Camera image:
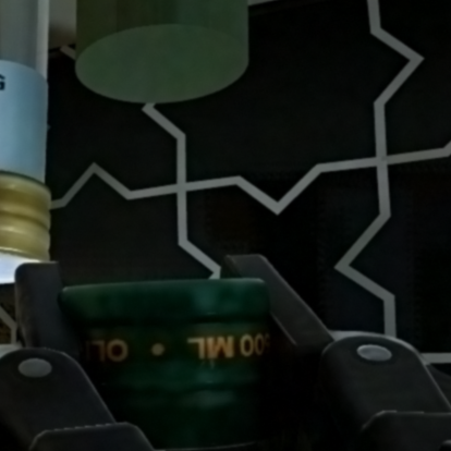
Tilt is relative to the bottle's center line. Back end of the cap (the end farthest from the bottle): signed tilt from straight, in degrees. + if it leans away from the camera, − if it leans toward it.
13°
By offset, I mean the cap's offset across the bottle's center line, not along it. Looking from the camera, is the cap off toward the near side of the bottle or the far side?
Far side
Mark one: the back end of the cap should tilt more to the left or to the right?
left
